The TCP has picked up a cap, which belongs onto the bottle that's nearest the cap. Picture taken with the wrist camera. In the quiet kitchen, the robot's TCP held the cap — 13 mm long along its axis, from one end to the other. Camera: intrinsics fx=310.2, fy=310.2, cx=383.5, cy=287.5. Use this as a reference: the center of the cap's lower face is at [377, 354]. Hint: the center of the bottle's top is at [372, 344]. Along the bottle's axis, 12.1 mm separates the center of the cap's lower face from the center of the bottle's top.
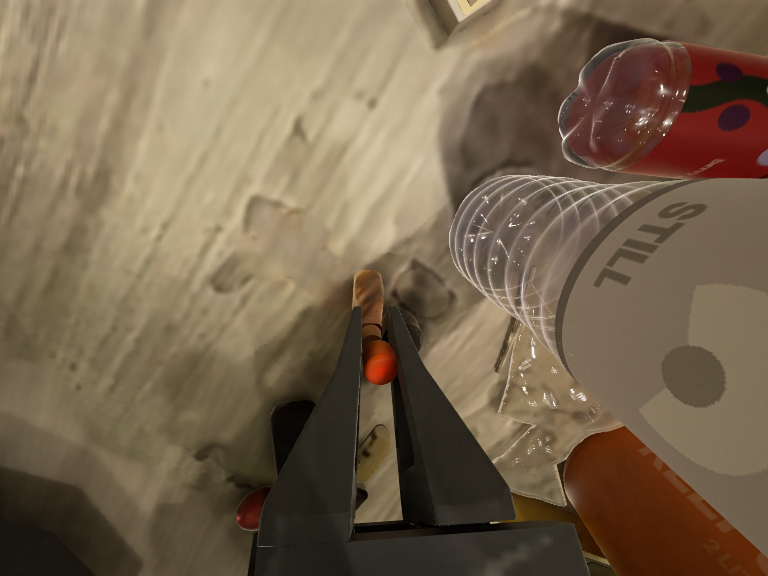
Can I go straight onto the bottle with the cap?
Not yet. Tilt the cap's rear end 6 deg farther from the camera, pivoting on its leading end. Shift the cap 1.8 mm left and 2.6 mm farther from the camera. Then slide it straight on.
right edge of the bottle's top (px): [382, 342]
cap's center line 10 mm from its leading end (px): [380, 366]
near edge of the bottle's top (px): [370, 334]
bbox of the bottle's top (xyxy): [361, 334, 382, 353]
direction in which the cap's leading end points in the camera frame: [-0.10, -0.24, 0.96]
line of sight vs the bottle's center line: 31 deg
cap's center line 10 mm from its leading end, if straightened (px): [380, 369]
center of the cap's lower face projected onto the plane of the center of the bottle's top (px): [375, 338]
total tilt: 6 deg
